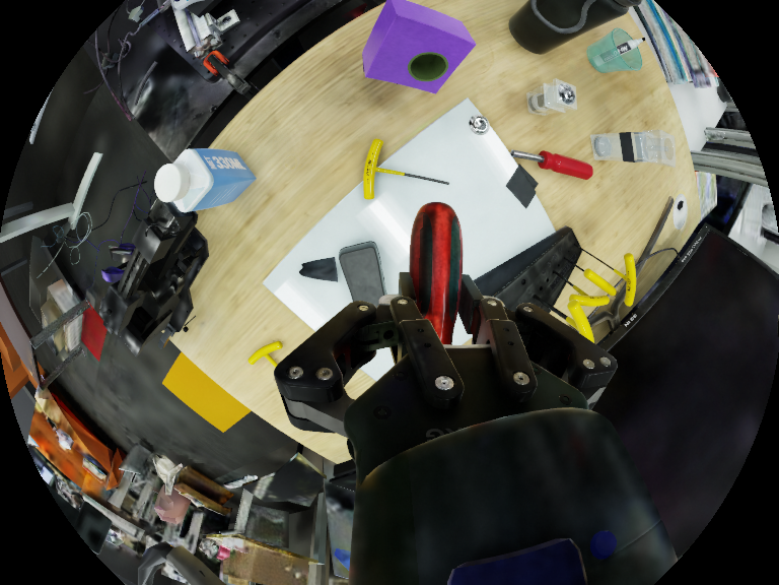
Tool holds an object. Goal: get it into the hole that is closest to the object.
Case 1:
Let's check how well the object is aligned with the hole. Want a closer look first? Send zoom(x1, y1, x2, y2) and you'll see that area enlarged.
zoom(240, 0, 670, 430)
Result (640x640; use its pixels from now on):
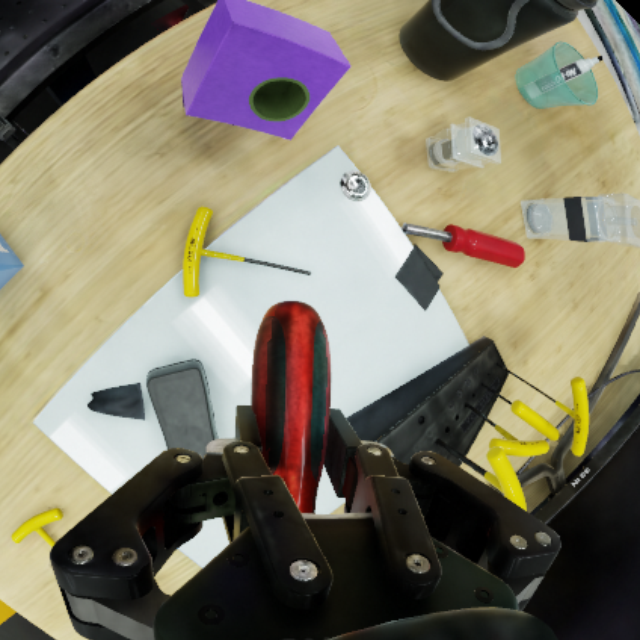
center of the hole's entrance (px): (279, 100)
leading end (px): (292, 305)
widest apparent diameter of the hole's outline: 53 px
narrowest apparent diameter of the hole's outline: 38 px
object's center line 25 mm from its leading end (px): (291, 359)
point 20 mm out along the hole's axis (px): (285, 117)
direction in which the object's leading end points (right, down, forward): [0.05, -0.99, 0.09]
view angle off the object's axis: 66°
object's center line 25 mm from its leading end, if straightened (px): (301, 358)
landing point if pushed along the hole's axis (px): (240, 84)
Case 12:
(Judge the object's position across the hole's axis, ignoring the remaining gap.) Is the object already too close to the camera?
Yes
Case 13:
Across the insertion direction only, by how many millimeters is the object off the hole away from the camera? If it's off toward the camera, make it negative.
-21.5 mm
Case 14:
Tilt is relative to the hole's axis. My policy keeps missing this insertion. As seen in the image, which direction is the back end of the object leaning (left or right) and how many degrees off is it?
Left, 9 degrees
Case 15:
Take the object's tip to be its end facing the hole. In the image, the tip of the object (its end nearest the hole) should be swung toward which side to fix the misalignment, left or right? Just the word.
left
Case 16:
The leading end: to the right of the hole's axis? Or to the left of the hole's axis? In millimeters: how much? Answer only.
21.4 mm left
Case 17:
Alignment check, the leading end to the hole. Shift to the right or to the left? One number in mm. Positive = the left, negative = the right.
-21.4
